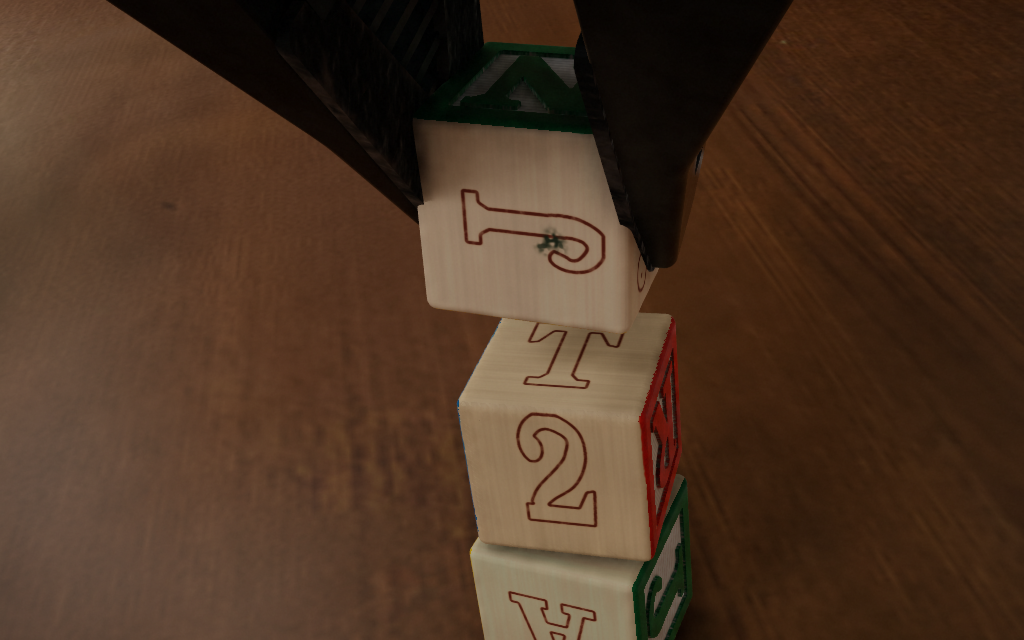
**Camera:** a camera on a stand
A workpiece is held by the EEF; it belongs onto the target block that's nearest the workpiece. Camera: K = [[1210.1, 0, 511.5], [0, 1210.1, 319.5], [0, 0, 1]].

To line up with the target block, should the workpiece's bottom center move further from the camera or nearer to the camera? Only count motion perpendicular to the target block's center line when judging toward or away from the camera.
Further
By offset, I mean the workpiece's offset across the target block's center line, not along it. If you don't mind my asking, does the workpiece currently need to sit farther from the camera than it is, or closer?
farther
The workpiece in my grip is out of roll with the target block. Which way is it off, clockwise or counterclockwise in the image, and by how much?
Clockwise, by 3°.
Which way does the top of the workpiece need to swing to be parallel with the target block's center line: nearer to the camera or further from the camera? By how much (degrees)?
Further, 1 deg
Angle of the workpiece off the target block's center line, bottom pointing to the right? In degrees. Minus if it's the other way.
-3
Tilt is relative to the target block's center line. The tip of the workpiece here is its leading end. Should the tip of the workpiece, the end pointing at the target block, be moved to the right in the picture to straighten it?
Yes
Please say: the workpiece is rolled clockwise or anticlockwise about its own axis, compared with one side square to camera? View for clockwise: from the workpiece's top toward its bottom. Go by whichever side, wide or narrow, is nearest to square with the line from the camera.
Clockwise
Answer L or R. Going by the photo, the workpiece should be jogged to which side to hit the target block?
R
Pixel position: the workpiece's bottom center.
(555, 273)
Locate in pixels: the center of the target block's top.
(568, 354)
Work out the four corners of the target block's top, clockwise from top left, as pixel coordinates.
(505, 302), (676, 310), (643, 415), (452, 401)
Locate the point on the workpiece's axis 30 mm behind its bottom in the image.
(548, 82)
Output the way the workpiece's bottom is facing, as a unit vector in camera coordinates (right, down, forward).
[0.05, 0.85, 0.53]
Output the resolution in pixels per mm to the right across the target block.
6.2
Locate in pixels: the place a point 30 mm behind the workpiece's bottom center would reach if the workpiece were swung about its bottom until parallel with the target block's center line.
(535, 82)
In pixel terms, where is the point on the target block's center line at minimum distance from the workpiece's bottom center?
(557, 251)
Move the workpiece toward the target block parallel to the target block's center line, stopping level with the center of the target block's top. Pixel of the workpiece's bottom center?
(567, 377)
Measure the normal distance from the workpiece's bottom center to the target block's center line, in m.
0.007 m
